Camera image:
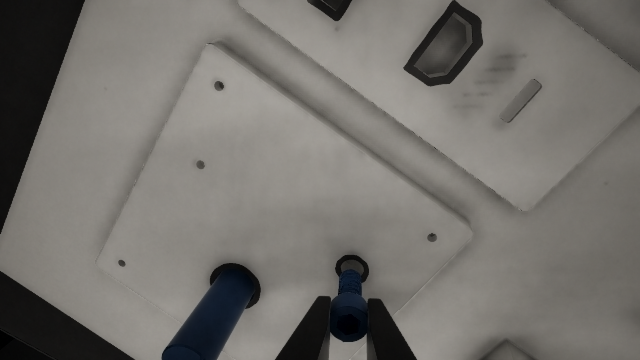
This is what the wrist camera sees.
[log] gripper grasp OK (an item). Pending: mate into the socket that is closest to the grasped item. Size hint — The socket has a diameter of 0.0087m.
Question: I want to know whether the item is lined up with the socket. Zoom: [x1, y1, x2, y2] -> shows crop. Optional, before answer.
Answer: [280, 250, 390, 360]
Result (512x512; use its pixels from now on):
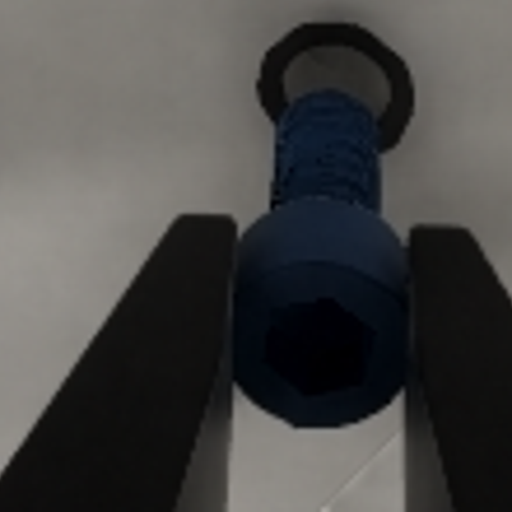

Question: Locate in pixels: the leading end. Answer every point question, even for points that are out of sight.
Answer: [327, 132]

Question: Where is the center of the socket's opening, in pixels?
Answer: [335, 92]

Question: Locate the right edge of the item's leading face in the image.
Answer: [378, 142]

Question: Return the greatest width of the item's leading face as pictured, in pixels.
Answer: 103 px

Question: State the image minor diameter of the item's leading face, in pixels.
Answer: 92 px

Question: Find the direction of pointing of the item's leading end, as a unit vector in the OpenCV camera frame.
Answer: [0.10, -0.25, 0.96]

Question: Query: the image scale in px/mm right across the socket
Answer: 12.5

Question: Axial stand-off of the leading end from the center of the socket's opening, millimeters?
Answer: 3 mm

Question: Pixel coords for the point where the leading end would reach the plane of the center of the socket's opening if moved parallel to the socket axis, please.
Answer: [331, 114]

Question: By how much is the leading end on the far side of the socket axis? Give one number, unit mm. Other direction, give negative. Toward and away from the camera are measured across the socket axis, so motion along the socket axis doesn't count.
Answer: 2

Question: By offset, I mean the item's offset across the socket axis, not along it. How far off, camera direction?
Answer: 2 mm too far from the camera.

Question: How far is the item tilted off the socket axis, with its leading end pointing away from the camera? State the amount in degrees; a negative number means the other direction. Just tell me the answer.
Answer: 6

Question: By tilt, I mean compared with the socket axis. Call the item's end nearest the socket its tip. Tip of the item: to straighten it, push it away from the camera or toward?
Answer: Toward

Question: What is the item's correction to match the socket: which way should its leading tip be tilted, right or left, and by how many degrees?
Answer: Right, 4 degrees

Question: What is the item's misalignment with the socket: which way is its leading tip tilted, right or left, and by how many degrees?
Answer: Left, 4 degrees

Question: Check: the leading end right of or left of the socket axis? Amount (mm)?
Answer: 0 mm
